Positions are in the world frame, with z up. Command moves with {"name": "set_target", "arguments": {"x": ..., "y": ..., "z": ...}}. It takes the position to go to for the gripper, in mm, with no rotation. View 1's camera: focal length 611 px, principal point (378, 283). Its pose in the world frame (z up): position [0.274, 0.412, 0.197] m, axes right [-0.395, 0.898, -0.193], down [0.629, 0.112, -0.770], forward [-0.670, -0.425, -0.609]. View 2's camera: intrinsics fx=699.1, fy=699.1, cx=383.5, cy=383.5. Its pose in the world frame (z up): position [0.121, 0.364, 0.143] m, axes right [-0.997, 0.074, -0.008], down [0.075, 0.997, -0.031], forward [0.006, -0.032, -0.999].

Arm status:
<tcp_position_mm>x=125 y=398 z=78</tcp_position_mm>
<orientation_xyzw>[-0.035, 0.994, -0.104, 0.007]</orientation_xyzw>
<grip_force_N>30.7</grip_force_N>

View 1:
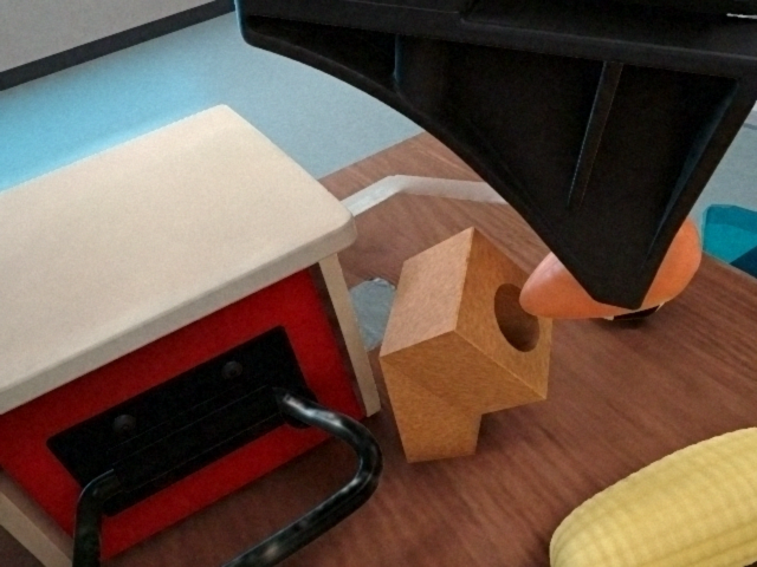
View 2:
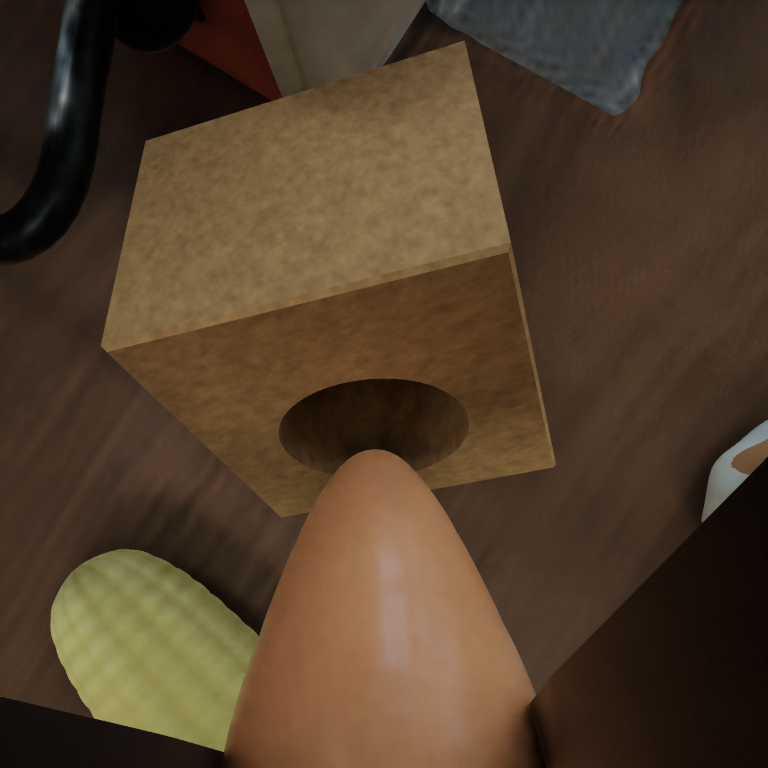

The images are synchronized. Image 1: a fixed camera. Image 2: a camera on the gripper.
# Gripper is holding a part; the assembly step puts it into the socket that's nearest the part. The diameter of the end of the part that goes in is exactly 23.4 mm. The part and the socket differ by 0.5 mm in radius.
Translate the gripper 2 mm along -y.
{"name": "set_target", "arguments": {"x": 125, "y": 396, "z": 78}}
